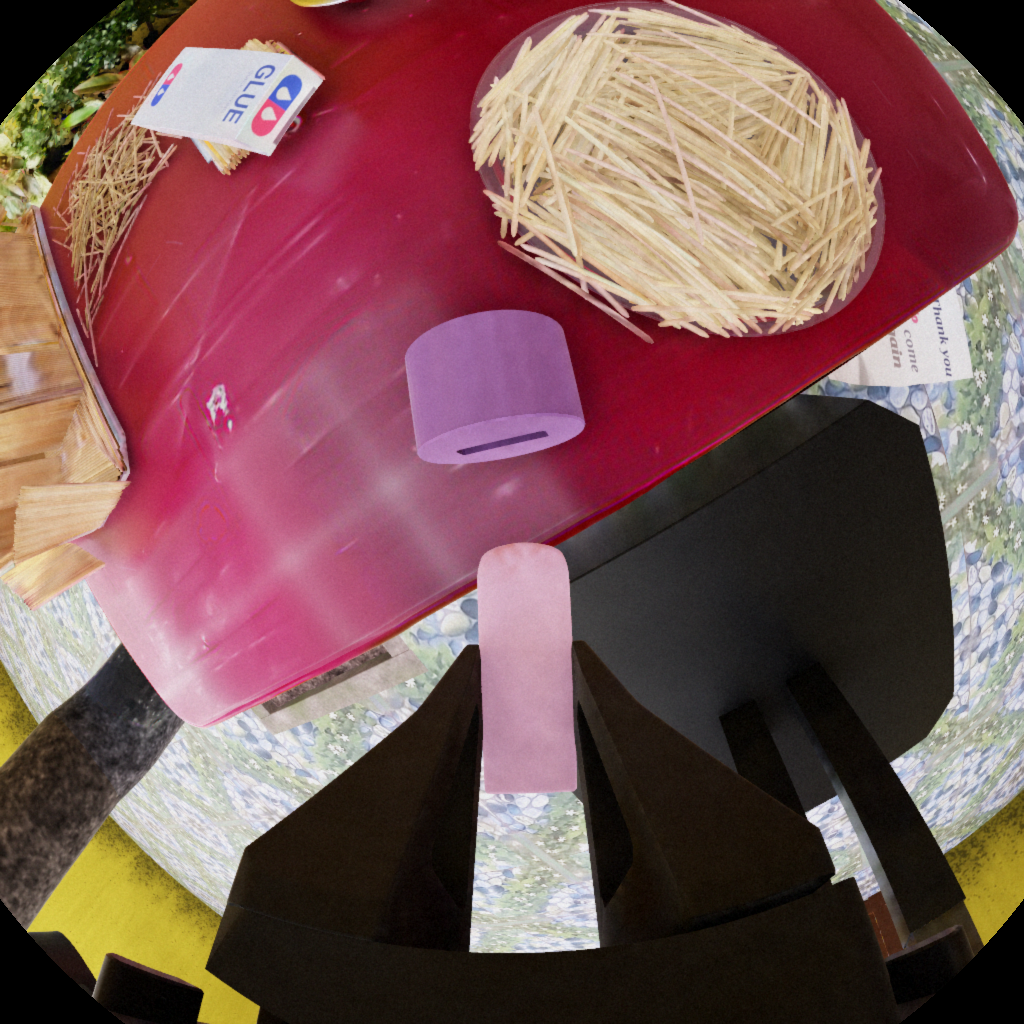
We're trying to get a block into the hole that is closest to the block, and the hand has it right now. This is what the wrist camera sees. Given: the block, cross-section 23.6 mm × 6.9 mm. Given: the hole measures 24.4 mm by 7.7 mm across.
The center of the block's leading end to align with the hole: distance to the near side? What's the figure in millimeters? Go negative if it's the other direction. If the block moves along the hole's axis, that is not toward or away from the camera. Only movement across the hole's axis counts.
+3

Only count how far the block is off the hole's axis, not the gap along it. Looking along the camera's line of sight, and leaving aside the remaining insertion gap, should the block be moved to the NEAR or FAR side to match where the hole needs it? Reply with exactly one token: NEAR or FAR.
NEAR

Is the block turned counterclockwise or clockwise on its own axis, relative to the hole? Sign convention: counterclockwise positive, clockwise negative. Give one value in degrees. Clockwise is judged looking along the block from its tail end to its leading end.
-11

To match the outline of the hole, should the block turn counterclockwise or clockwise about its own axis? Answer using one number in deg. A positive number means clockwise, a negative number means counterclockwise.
-11

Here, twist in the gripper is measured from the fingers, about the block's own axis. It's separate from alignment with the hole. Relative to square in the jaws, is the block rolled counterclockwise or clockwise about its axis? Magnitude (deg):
Counterclockwise, 1°

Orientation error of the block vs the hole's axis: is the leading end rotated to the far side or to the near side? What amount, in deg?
Far side, 12°

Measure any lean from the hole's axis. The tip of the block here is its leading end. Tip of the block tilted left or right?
Right

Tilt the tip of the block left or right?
Left

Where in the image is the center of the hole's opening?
(502, 443)

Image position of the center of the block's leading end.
(521, 544)

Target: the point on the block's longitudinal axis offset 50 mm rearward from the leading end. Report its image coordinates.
(529, 733)

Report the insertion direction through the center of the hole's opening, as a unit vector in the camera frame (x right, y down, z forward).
[-0.18, -0.98, 0.06]

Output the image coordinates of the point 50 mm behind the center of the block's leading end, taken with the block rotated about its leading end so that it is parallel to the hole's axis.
(553, 718)

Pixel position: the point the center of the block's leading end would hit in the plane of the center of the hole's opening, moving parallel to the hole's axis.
(503, 445)

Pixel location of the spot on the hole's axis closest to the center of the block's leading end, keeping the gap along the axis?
(520, 544)

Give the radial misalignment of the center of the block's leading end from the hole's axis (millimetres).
3 mm
